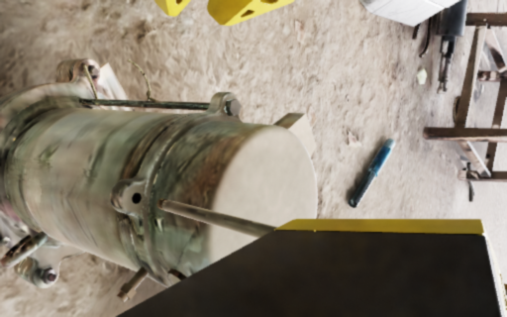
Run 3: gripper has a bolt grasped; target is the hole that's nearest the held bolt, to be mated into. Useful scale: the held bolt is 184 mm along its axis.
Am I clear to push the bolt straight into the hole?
No. Tilt the bolt's rear end 19 deg to the far side, pivoting on its leading end. Shift the bolt 2 mm to the far side. Then guide it straight in.
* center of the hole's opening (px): x=136, y=198
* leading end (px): x=161, y=203
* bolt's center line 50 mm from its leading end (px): x=207, y=216
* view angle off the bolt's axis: 22 deg
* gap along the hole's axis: 22 mm
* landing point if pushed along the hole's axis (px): x=134, y=197
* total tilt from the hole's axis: 19 deg
